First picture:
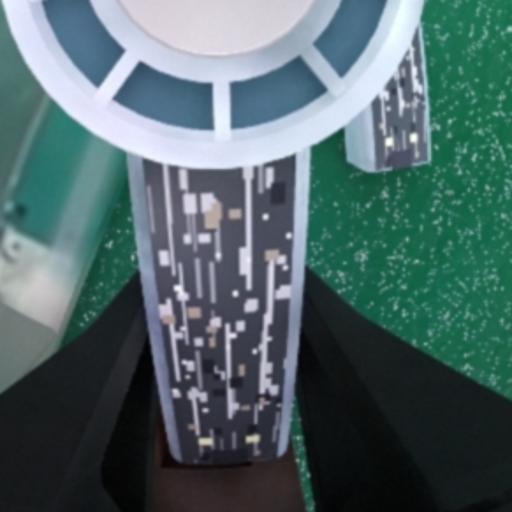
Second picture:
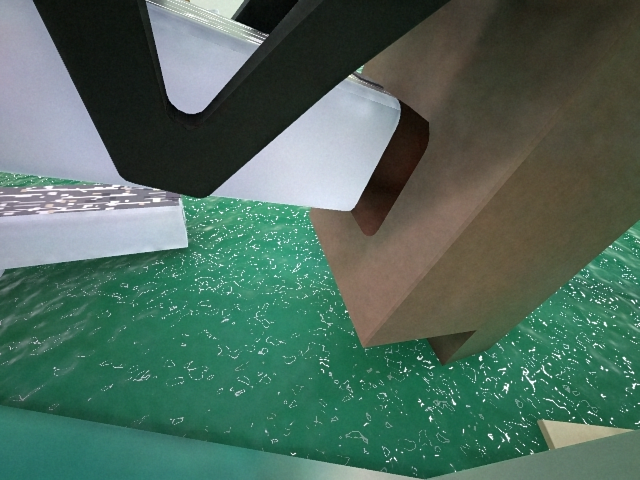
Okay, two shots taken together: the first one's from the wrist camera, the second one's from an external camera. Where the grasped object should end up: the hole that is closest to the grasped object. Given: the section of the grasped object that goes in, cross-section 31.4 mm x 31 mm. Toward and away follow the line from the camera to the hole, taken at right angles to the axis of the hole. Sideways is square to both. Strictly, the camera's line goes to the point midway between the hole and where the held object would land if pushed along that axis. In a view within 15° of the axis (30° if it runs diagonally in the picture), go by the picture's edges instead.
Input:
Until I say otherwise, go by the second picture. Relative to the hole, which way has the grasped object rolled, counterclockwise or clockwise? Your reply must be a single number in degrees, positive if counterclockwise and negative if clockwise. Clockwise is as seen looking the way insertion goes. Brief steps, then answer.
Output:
Across its leading end, its midline runs from (330, 187) to (376, 81)
Matched to the hole, that would run from (330, 187) to (376, 81)
So it's rolled about 0°
Answer: 0
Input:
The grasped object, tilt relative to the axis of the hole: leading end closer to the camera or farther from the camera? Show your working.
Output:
Leading end at (350, 141)
50 mm back along its center line: (138, 85)
If it were straight, that would be at (139, 91)
The difference has a component of 1.9 px closer to the camera
At about 1.09 px/mm, that's 1.9 / 1.09 = 1.7 mm
Its tail end leans asin(1.7 / 50) = 2° that way, so its leading end points farther from the camera
Answer: Farther
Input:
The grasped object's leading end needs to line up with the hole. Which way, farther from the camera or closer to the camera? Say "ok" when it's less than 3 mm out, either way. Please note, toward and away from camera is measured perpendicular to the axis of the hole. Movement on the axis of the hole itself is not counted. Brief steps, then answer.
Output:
The second picture: leading end at (350, 141), hole at (370, 161)
The first picture: leading end at (227, 420), hole at (203, 425)
Let g be the gap along the axis, d the offset away from the second picture's camera, and s the offset downward in the second picture
s ≈ -4.1 mm
In the second picture it looks 6.8 mm out along the axis: 0.83 g + 0.55 d + 0.02 s = 6.8
In the first picture it looks 6.6 mm across the axis (right is positive): 0.95 d - 0.32 s = 6.6
Solving: g = 4.6 mm, d = 5.6 mm
Answer: Closer
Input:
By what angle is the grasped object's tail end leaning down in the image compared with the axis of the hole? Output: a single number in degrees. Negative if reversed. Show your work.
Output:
Leading end at (350, 141)
50 mm back along its center line: (138, 85)
If it were straight, that would be at (139, 91)
The difference has a component of 5.2 px up in the image
At about 5.58 px/mm, that's 5.2 / 5.58 = 0.9 mm
Its tail end leans asin(0.9 / 50) = 1° that way, so its leading end points down in the image
Answer: -1
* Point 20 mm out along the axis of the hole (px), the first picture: (201, 381)
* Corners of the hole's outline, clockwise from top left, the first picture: (151, 387), (254, 385), (266, 466), (142, 468)
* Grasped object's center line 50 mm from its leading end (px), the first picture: (222, 286)
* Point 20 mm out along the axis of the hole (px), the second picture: (303, 147)
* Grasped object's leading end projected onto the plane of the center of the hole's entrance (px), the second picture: (364, 144)
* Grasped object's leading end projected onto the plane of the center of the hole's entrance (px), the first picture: (227, 429)
